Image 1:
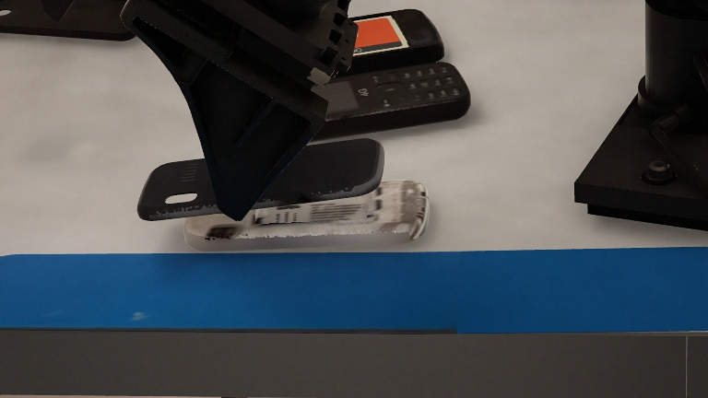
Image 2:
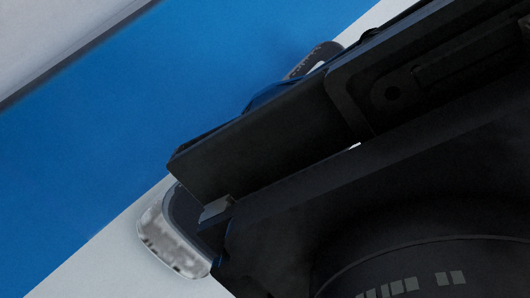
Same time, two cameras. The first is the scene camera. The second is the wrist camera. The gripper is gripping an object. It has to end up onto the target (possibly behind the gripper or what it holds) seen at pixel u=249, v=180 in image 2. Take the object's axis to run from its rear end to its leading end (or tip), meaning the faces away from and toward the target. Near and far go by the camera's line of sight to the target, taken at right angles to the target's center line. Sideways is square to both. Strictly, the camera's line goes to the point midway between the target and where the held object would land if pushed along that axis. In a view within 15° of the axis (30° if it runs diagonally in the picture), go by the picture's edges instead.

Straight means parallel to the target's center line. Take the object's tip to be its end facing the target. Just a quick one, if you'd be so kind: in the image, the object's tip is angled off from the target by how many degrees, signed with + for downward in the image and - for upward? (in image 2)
+5°
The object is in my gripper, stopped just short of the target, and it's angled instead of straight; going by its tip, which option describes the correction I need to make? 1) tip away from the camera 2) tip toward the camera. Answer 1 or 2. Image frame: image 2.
1
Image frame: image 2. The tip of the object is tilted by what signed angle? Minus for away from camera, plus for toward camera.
+2°
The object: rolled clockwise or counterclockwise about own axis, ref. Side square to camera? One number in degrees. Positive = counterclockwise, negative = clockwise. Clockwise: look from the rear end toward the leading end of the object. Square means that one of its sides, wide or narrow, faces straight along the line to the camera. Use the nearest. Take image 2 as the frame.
-32
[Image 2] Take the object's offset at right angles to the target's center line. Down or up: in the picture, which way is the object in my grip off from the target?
up
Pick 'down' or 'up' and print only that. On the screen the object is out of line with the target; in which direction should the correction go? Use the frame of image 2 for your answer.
down
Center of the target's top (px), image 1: (306, 205)
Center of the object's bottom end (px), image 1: (262, 183)
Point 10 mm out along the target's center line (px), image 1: (304, 187)
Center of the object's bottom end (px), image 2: (280, 152)
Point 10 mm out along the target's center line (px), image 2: (256, 186)
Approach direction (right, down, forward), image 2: [-0.40, -0.19, 0.90]
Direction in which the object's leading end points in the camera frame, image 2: [-0.46, -0.13, 0.88]
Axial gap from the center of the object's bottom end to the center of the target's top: 18 mm
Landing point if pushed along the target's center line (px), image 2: (265, 145)
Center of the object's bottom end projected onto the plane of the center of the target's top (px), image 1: (266, 215)
